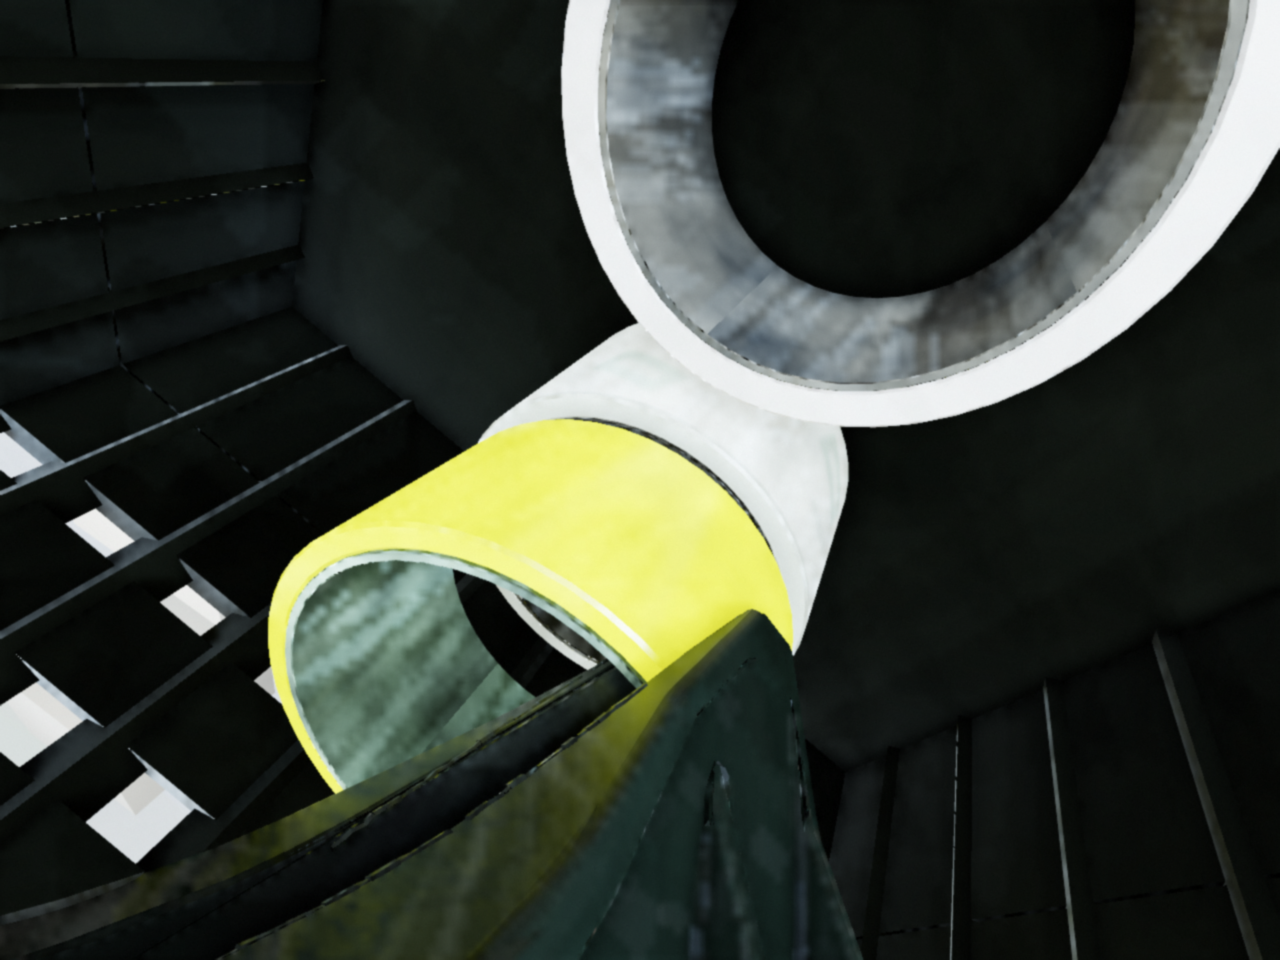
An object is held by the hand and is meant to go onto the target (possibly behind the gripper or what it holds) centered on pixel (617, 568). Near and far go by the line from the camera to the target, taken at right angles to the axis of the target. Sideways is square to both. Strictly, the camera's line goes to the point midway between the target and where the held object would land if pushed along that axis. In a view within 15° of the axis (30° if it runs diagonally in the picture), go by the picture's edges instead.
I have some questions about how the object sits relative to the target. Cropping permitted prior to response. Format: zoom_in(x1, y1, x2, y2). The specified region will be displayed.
zoom_in(210, 230, 850, 870)
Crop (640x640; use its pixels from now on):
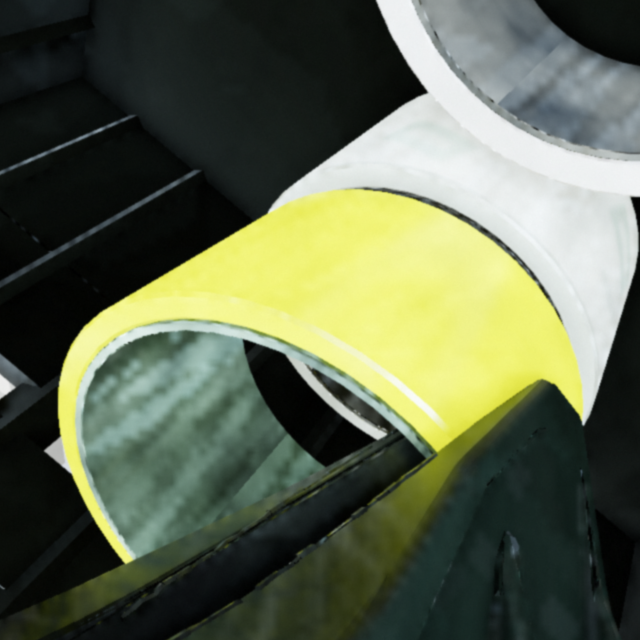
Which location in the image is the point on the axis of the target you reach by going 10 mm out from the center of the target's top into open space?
(387,365)
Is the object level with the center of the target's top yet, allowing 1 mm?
no
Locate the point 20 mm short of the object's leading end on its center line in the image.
(340,434)
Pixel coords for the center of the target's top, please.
(407,338)
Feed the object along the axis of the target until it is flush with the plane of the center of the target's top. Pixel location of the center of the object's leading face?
(408,341)
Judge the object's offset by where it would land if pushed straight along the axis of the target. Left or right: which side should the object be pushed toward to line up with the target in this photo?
left
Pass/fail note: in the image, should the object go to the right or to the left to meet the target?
To the left
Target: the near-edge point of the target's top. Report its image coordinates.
(498,211)
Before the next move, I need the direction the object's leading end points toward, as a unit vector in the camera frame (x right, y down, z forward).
[0.36, -0.40, 0.85]
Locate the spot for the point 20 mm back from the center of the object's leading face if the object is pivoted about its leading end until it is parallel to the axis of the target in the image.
(336,442)
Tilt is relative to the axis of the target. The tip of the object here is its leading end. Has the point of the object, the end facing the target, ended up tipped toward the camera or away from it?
Away from it
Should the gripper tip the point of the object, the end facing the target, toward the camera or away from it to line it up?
Toward the camera
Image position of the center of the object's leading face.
(383,375)
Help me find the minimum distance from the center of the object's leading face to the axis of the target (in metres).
0.0009
